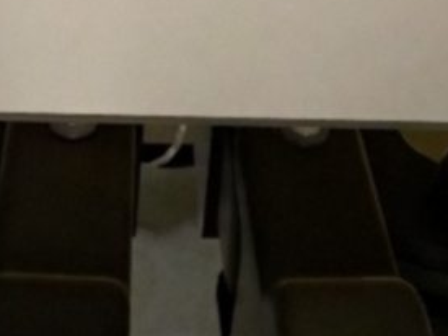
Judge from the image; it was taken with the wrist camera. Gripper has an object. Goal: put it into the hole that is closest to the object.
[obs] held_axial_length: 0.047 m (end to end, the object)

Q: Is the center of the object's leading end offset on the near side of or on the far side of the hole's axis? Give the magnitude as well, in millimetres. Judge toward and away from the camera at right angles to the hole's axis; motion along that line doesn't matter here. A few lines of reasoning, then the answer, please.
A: Leading end at (149, 170), hole at (149, 155)
Gap along the axis ≈ 0.5 mm
Pushed straight in, it lands at (148, 173)
Its miss has a component of 18.2 px to the near side
Scale that way ≈ 4.29 px/mm
Offset = 18.2 / 4.29 = 4.2 mm
So: near side, 4.2 mm

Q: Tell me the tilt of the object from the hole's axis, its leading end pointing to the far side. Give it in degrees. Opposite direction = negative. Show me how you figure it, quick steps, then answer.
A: Leading end at (149, 170)
10 mm back along its center line: (153, 99)
If it were straight, that would be at (153, 104)
The difference has a component of 5.4 px to the far side
At about 4.09 px/mm, that's 5.4 / 4.09 = 1.3 mm
Its back end leans asin(1.3 / 10) = 7° that way, so its leading end points to the near side
So: -7

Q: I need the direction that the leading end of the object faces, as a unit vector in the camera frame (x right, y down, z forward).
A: [-0.07, 0.97, 0.24]

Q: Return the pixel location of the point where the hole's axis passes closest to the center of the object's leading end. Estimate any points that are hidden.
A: (149, 151)
